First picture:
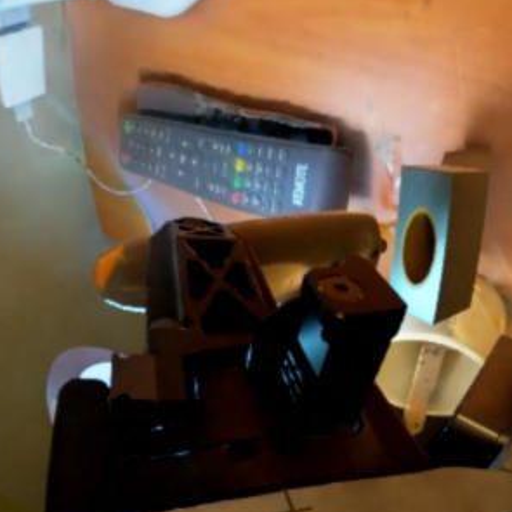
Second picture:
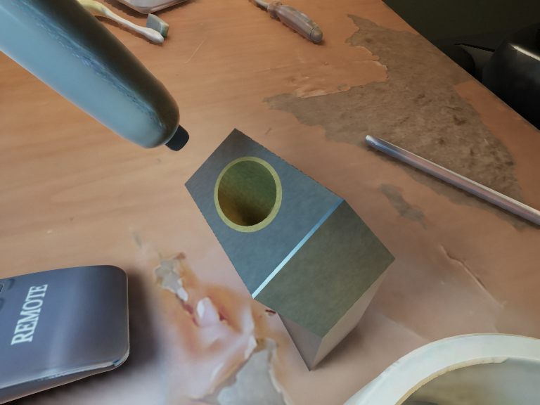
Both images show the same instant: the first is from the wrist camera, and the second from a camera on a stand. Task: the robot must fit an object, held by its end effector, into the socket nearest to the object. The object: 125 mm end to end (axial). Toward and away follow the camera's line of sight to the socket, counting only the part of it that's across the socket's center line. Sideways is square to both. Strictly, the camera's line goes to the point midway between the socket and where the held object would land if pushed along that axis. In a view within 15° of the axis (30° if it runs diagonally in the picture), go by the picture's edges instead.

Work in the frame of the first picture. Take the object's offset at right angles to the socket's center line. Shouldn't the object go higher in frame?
No

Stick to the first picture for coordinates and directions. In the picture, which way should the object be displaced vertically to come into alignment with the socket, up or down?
Down

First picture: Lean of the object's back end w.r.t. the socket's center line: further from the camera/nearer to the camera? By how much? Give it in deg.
0°

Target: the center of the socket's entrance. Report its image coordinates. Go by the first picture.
[418, 249]

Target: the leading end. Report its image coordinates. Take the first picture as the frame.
[382, 245]

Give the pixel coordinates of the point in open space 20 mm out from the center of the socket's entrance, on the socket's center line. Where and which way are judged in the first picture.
[391, 255]

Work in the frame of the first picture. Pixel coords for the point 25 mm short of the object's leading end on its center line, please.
[340, 252]

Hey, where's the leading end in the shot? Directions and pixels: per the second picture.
[182, 143]

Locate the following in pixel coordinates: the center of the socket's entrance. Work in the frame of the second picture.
[244, 190]

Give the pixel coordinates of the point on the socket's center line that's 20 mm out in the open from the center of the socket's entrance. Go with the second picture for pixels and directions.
[201, 153]

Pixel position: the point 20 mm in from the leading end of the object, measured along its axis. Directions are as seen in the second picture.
[126, 96]

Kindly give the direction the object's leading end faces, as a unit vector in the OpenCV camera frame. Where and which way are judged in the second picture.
[0.61, 0.53, 0.59]

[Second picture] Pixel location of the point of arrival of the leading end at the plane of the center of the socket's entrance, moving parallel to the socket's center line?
[235, 187]

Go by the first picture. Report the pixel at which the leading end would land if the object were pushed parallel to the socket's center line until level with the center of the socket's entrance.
[417, 238]
